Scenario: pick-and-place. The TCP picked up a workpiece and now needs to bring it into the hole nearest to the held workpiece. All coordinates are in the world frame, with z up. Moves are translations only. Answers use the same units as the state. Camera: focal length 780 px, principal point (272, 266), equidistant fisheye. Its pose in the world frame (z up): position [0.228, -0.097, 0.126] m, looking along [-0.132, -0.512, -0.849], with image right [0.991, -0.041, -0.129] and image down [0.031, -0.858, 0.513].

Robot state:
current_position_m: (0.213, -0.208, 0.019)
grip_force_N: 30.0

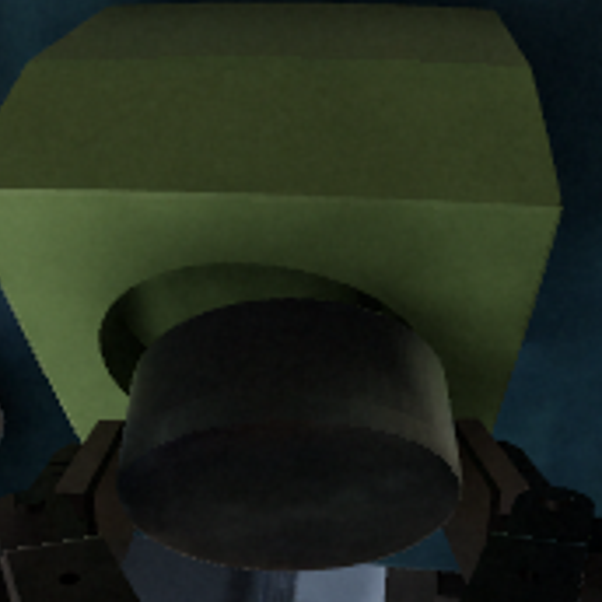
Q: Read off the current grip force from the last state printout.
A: 30.0 N
